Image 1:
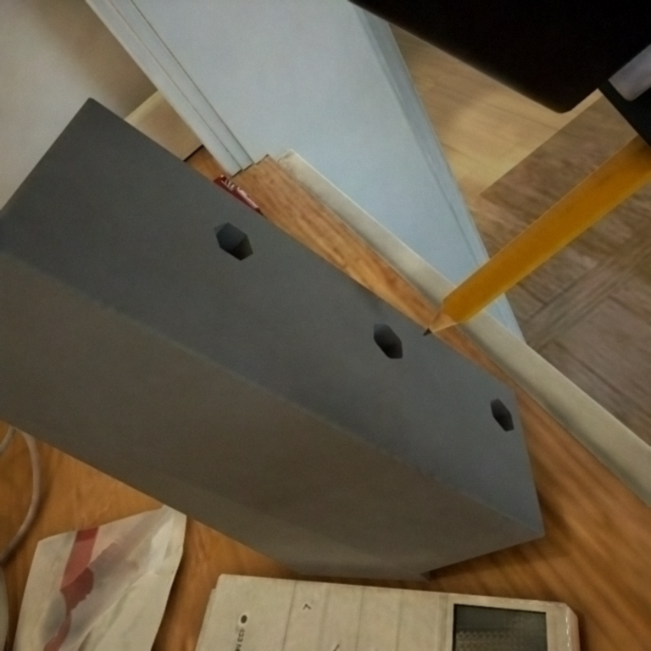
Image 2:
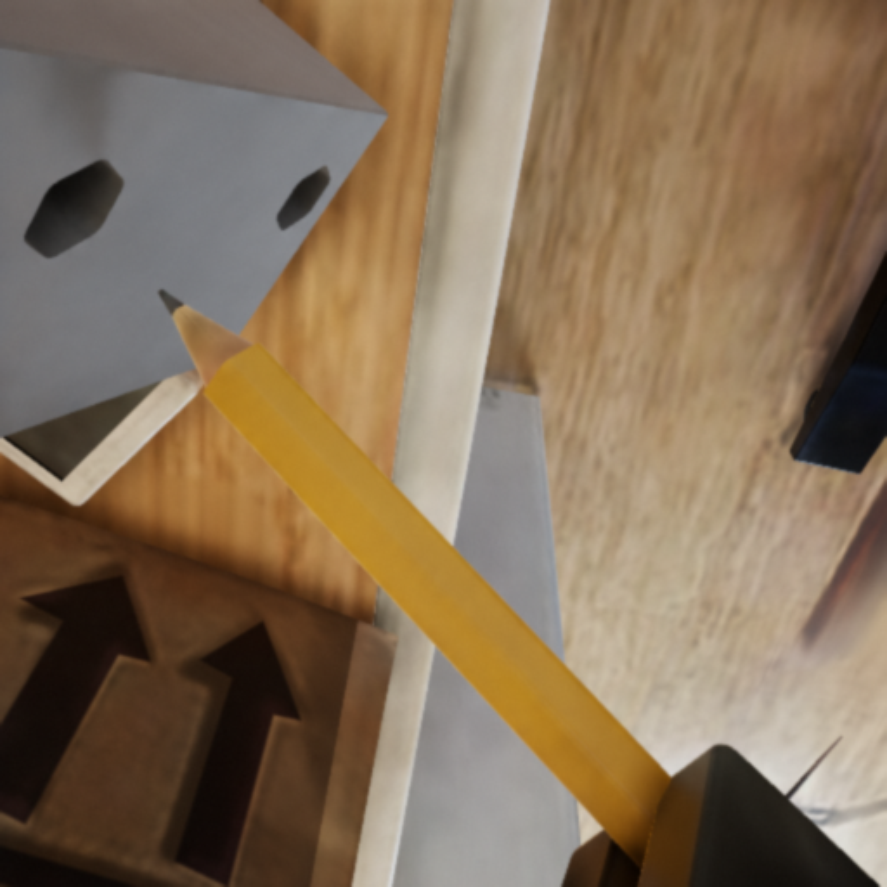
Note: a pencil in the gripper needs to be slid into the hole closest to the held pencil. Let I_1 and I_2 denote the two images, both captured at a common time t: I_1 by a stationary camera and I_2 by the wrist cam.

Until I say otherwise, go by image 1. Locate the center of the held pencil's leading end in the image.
(423, 335)
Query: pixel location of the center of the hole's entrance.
(388, 341)
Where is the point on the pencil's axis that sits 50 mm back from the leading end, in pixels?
(582, 206)
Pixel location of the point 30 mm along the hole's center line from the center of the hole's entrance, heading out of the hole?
(476, 282)
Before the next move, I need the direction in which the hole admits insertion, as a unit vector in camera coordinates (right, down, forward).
[-0.65, 0.49, 0.58]
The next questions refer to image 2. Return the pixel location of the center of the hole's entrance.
(76, 210)
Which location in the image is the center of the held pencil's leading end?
(159, 290)
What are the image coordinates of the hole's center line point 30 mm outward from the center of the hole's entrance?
(307, 416)
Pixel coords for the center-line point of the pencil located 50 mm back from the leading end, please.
(509, 666)
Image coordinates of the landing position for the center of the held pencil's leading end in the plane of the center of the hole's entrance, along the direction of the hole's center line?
(88, 226)
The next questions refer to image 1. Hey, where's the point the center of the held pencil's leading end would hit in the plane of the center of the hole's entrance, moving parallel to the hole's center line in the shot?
(396, 352)
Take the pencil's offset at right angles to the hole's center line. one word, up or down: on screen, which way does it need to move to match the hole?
up
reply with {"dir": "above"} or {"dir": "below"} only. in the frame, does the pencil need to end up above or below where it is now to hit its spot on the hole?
{"dir": "above"}
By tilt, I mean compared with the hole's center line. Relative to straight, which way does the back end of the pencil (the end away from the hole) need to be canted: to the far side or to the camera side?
Far side
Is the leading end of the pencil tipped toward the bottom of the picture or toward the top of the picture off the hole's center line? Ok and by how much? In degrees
down, 6°
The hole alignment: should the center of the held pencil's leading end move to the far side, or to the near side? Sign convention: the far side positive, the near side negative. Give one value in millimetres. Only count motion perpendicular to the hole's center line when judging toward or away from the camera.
-0.5
